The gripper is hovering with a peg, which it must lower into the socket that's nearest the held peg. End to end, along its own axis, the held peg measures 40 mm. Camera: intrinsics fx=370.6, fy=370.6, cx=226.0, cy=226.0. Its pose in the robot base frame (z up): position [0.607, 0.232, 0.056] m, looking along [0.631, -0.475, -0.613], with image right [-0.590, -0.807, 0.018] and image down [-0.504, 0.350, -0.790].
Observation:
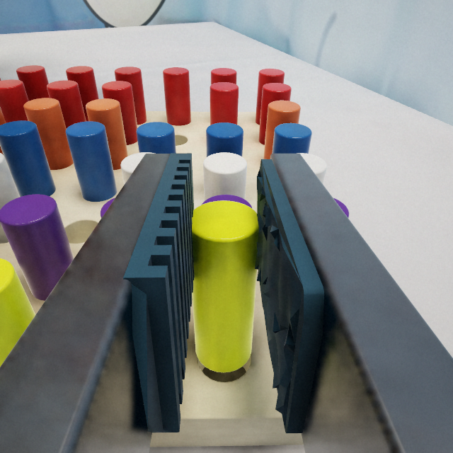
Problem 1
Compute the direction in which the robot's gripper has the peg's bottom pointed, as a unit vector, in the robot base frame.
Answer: [-0.05, 0.02, -1.00]
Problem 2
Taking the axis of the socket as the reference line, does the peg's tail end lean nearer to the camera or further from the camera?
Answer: Further
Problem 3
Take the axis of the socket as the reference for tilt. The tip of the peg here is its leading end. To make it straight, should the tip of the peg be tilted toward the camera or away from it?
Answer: The tip should be tilted 3.3° away from the camera.
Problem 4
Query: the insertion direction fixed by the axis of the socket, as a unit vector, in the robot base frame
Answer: [0.00, 0.00, -1.00]
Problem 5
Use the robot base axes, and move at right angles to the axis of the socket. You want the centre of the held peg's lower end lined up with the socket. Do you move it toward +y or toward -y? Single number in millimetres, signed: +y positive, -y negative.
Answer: 0
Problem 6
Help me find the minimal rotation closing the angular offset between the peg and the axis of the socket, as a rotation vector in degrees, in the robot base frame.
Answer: [-1, -3, 0]
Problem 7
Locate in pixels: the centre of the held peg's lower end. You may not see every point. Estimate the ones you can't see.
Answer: (223, 348)
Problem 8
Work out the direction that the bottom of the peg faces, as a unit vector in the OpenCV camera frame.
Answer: [-0.01, 0.82, 0.57]
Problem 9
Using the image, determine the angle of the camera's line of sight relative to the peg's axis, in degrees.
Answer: 37.2°
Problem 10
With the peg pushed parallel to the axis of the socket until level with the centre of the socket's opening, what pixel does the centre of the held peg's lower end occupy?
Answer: (223, 354)
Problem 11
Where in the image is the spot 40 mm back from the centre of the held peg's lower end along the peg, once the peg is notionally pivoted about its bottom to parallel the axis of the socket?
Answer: (226, 226)
